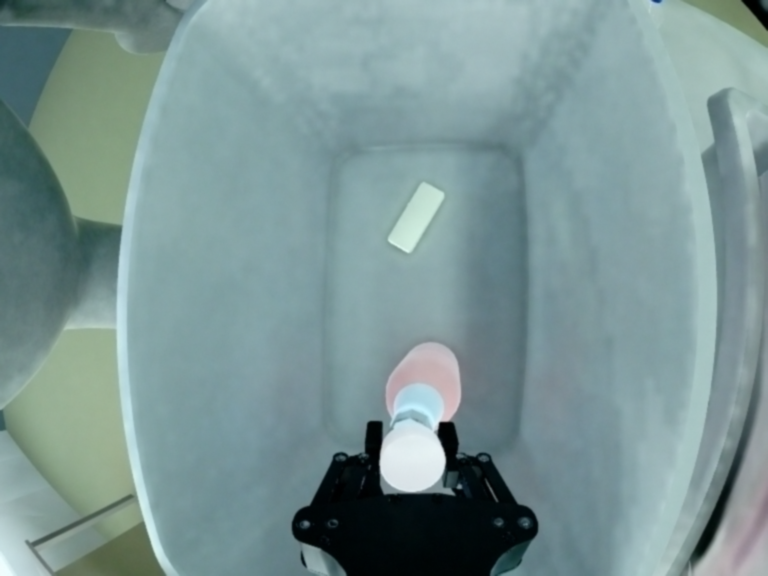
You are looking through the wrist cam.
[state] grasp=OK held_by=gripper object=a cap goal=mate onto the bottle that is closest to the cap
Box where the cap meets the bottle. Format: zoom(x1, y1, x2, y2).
zoom(350, 370, 470, 490)
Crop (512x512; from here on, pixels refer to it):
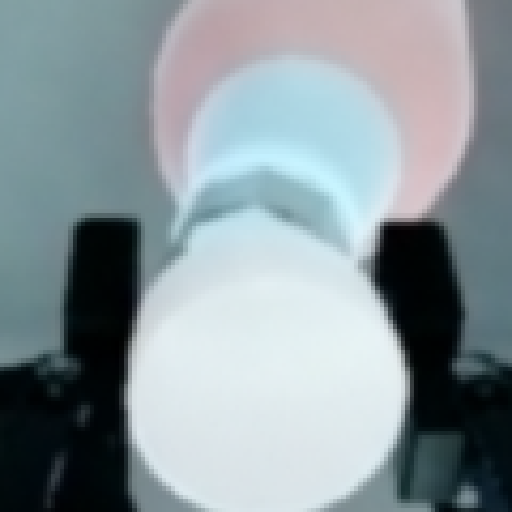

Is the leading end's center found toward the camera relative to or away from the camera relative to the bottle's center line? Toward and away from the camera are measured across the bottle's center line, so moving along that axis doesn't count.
Toward

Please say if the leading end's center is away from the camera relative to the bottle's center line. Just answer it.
No

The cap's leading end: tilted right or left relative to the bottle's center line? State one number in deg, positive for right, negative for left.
-8

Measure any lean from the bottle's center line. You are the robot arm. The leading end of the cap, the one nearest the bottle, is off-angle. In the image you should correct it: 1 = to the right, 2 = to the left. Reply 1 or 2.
1

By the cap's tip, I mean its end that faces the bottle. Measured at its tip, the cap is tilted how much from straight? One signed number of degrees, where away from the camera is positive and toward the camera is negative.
+6°

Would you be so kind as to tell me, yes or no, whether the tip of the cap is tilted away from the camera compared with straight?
Yes

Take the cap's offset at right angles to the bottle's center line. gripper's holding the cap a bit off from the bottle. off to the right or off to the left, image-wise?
to the right
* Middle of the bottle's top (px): (250, 284)
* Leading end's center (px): (260, 349)
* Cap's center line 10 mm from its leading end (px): (265, 380)
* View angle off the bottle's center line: 23 deg
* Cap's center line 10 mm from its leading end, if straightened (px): (249, 385)
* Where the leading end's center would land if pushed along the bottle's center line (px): (281, 280)
